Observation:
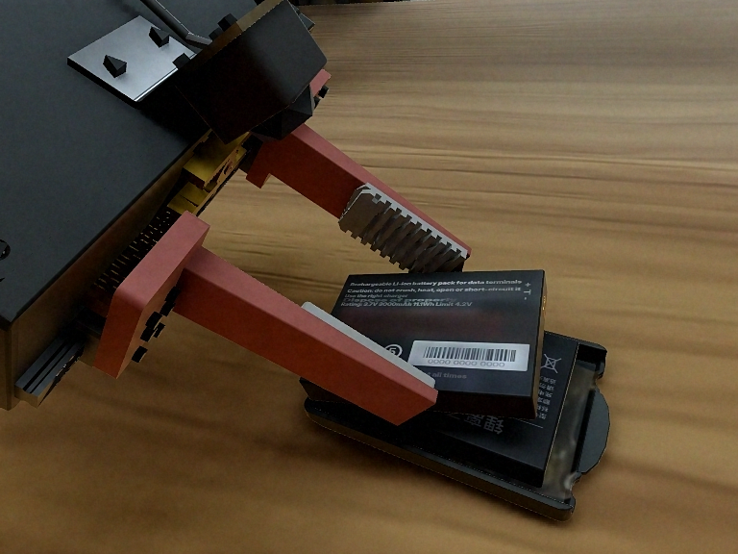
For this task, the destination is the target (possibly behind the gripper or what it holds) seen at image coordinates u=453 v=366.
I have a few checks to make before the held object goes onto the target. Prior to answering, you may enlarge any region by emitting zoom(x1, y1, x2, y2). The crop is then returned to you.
zoom(170, 104, 620, 554)
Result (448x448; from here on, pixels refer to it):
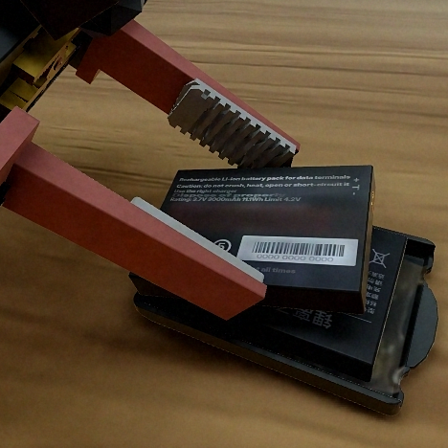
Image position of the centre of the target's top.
(281, 261)
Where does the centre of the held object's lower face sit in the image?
(259, 240)
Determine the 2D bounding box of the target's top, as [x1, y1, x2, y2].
[152, 186, 409, 368]
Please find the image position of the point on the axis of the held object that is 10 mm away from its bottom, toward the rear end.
(251, 219)
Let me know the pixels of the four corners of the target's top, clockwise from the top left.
(217, 186), (409, 235), (374, 368), (152, 287)
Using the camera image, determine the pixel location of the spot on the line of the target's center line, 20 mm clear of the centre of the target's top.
(280, 219)
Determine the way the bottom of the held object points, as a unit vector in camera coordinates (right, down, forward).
[0.30, 0.74, 0.61]
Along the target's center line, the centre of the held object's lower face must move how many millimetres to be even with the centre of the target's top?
6.4 mm
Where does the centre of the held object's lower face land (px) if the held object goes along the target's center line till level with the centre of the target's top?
(260, 253)
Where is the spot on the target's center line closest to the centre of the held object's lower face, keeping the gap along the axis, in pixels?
(281, 248)
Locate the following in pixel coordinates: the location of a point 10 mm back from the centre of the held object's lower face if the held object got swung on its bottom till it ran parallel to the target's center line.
(257, 220)
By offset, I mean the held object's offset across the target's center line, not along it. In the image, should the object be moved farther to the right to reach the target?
Yes
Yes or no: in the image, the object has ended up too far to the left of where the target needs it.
Yes
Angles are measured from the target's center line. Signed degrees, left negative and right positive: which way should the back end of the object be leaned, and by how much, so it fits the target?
+10°
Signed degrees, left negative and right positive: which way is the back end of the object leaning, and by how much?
-10°
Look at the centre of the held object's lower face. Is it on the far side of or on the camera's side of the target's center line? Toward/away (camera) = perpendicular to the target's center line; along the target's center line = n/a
Far side
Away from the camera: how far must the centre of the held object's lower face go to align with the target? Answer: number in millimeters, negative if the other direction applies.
-3.4
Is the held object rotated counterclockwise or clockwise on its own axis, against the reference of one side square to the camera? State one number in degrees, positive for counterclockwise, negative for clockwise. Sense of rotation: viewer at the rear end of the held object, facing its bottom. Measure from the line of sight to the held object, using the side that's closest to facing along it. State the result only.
-27
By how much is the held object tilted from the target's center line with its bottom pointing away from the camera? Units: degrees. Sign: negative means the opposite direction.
-2
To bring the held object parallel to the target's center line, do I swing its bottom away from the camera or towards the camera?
Away
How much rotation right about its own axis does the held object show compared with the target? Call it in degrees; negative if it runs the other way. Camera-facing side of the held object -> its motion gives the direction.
9
